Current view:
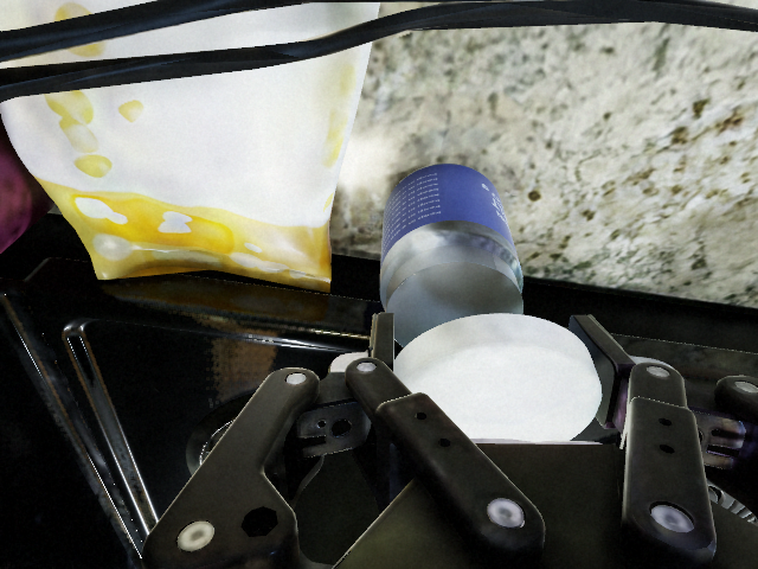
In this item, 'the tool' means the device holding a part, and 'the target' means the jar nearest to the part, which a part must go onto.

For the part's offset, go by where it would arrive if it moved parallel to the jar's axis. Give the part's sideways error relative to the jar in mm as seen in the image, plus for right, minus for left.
+8.3 mm
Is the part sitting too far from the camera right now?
No
